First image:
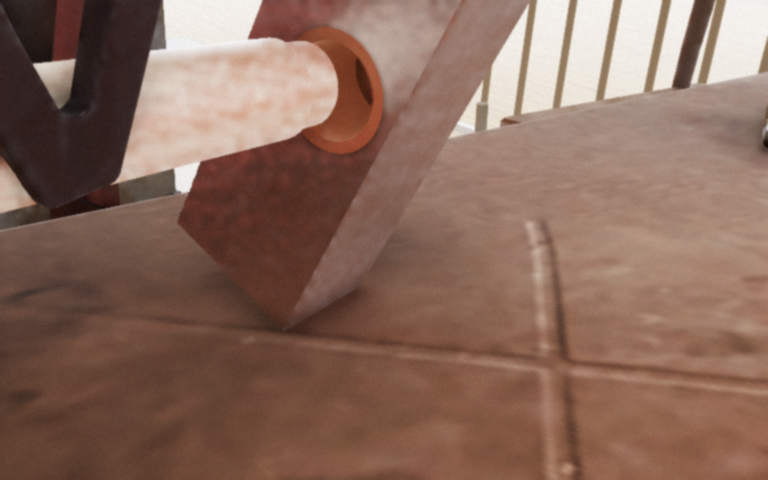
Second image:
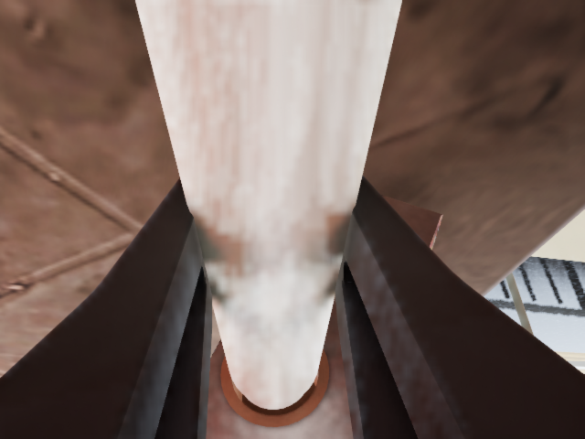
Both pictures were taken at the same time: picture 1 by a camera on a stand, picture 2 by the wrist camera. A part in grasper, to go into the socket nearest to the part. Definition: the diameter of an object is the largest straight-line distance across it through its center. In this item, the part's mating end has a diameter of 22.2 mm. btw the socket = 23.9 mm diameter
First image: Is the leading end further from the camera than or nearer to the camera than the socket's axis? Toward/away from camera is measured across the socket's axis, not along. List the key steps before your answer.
The first image: leading end at [308, 83], socket at [331, 91]
The second image: leading end at [273, 373], socket at [274, 371]
Let g be the gap along the axis, d the offset away from the first image's camera, and s the offset downward in the first image
s ≈ -3.3 mm
In the first image it looks 4.4 mm out along the axis: 0.65 g + 0.76 d + 0.01 s = 4.4
In the second image it looks -0.3 mm across the axis (right is positive): 0.97 d - 0.25 s = -0.3
Solving: g = 8.2 mm, d = -1.2 mm
Answer: Nearer
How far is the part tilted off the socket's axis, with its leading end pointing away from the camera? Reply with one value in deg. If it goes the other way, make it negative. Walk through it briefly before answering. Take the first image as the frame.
If it were straight, the part would be seen about 42° from end-on
It's seen about 44° from end-on
Its rear end leans 44 - 42 = 2° further from the camera, so its leading end points nearer to the camera
Answer: -2
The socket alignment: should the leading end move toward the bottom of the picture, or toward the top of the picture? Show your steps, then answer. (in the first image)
Leading end at [308, 83], socket at [331, 91]
Gap along the axis ≈ 8.2 mm
Pushed straight in, it lands at [330, 76]
Its miss has a component of 14.4 px toward the top of the picture
Scale that way ≈ 4.34 px/mm
Offset = 14.4 / 4.34 = 3.3 mm
Answer: Down
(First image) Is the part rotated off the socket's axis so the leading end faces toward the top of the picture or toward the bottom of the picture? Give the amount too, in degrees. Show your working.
Leading end at [308, 83]
30 mm back along its center line: [206, 102]
If it were straight, that would be at [213, 110]
The difference has a component of 9.8 px toward the top of the picture
At about 5.07 px/mm, that's 9.8 / 5.07 = 1.9 mm
Its rear end leans asin(1.9 / 30) = 4° that way, so its leading end points toward the bottom of the picture
Answer: Down, 4 degrees
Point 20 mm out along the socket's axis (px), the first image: [274, 109]
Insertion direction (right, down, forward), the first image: [0.58, -0.31, 0.75]
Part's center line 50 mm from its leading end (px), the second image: [273, 287]
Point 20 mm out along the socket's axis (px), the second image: [269, 342]
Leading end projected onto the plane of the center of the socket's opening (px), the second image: [275, 383]
